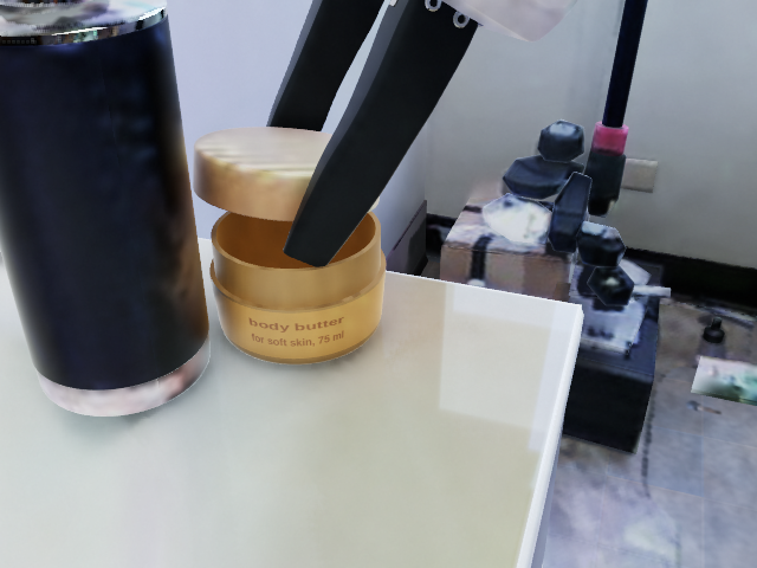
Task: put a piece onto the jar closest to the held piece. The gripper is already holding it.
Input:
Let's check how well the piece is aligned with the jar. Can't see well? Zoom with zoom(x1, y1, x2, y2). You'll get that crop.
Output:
zoom(130, 40, 420, 330)
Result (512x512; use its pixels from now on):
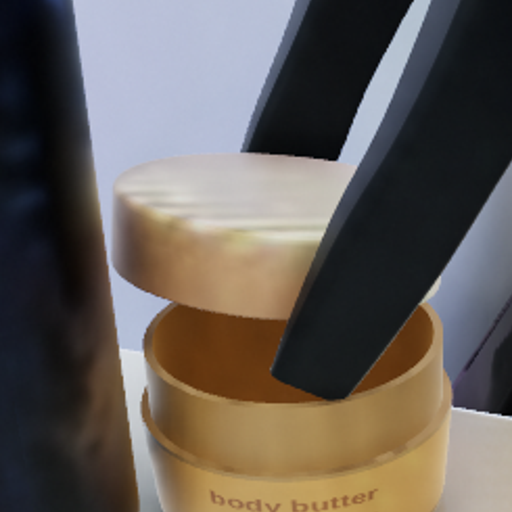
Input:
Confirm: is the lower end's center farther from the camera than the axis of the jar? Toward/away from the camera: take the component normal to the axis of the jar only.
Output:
yes
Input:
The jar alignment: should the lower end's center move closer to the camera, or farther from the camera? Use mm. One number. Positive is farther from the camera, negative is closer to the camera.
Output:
-11.4
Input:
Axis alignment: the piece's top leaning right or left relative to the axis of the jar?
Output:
right
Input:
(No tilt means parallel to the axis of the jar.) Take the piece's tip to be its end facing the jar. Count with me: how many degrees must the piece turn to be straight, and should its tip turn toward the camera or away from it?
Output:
8 degrees, away from the camera.
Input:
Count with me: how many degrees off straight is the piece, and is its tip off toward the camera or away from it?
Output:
8 degrees, toward the camera.
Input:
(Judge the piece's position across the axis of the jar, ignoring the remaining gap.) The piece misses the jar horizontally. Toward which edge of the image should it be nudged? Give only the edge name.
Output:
right
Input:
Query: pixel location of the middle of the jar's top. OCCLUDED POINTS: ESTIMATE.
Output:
(293, 332)
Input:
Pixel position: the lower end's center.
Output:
(277, 267)
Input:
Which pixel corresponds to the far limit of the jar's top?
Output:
(289, 268)
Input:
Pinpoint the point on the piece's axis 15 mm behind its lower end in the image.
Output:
(282, 201)
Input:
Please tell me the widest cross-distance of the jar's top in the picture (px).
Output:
300 px
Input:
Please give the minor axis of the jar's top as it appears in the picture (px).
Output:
139 px
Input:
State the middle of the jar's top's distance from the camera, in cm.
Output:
31.1 cm
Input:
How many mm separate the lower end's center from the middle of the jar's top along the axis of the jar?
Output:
10.5 mm
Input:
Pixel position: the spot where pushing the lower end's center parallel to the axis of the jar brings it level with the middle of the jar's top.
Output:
(280, 309)
